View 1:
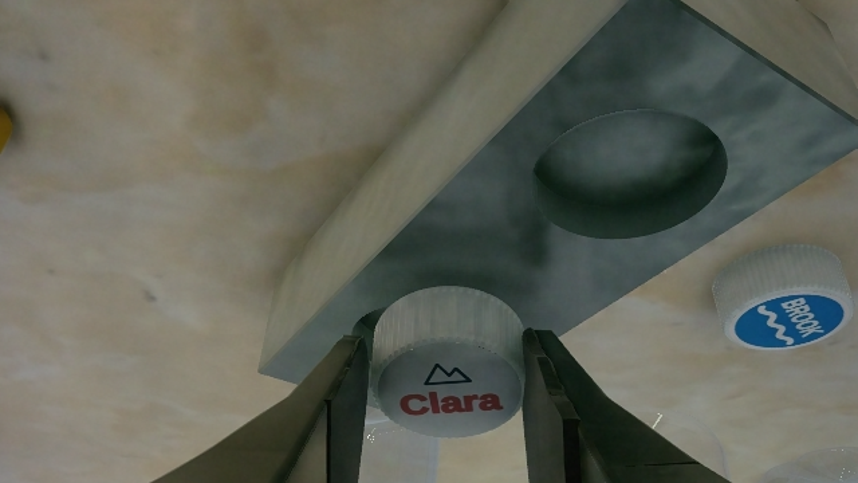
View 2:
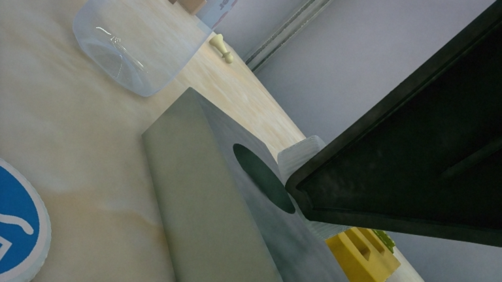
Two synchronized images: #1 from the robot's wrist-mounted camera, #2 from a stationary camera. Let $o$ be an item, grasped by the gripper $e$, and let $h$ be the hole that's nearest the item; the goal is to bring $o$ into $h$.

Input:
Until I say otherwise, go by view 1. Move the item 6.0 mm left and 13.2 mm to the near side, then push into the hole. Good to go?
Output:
Not yet. That move goes the wrong way. Tilt the item's rear end 14° to the far side, pivoting on its leading end. Move the item 6.0 mm left and 13.2 mm to the far side. Then guide it straight in.
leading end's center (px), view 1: [449, 342]
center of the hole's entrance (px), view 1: [421, 341]
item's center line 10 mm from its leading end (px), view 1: [449, 380]
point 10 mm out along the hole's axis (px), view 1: [418, 382]
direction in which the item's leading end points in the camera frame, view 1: [0.02, -0.62, 0.78]
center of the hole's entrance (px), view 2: [264, 177]
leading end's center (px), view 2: [302, 194]
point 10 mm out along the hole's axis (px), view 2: [286, 158]
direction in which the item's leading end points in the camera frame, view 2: [-0.84, 0.46, 0.28]
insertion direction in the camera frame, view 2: [-0.72, 0.66, 0.21]
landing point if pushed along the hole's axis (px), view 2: [284, 209]
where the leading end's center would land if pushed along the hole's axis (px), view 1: [450, 310]
